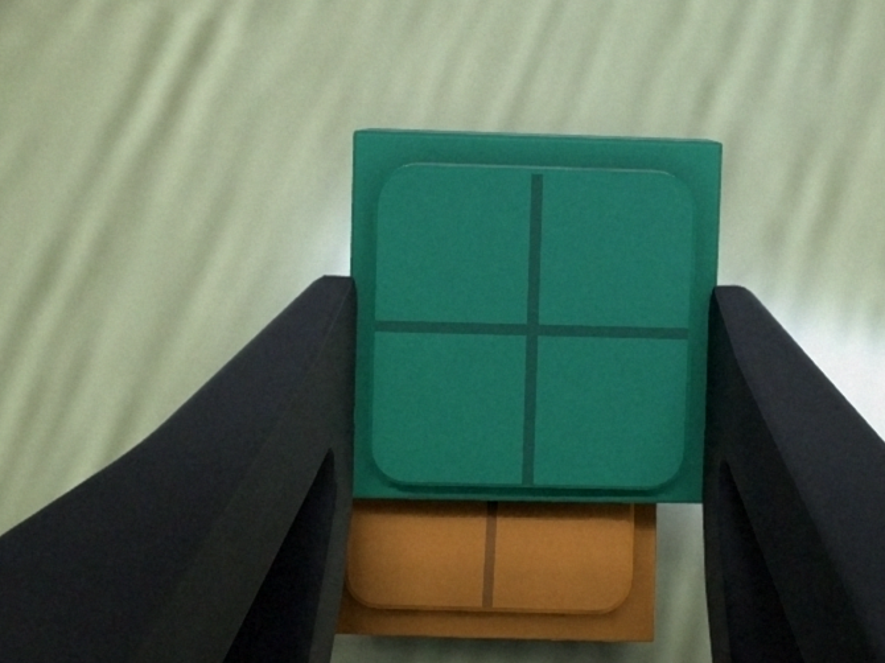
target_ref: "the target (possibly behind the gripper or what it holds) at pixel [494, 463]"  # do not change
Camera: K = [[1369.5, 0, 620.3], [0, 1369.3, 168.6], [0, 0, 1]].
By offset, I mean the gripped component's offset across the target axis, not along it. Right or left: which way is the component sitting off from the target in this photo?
right
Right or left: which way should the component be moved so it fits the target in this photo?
left
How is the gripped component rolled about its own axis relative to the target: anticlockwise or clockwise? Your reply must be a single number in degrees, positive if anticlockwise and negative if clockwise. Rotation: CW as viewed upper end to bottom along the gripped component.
+1
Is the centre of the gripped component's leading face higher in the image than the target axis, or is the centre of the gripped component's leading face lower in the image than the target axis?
higher
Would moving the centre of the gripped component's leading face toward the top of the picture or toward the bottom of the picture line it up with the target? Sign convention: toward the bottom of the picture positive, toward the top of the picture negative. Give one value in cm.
+1.42
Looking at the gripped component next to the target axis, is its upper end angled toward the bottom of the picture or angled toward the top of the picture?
down
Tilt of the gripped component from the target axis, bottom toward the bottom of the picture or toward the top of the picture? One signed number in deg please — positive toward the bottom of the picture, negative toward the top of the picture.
-18
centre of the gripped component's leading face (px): x=534, y=303
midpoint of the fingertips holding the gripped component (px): x=534, y=333
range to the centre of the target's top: 13.2 cm
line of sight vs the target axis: 3 degrees
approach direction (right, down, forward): [-0.06, 0.26, 0.96]
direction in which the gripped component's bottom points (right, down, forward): [-0.05, -0.05, 1.00]
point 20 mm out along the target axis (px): x=488, y=450
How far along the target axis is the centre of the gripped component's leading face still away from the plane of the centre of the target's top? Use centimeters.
Hard to tell from nearly end-on: probably 0.00 to 1.00 cm. A look from the side would help.
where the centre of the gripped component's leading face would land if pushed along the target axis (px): x=534, y=313
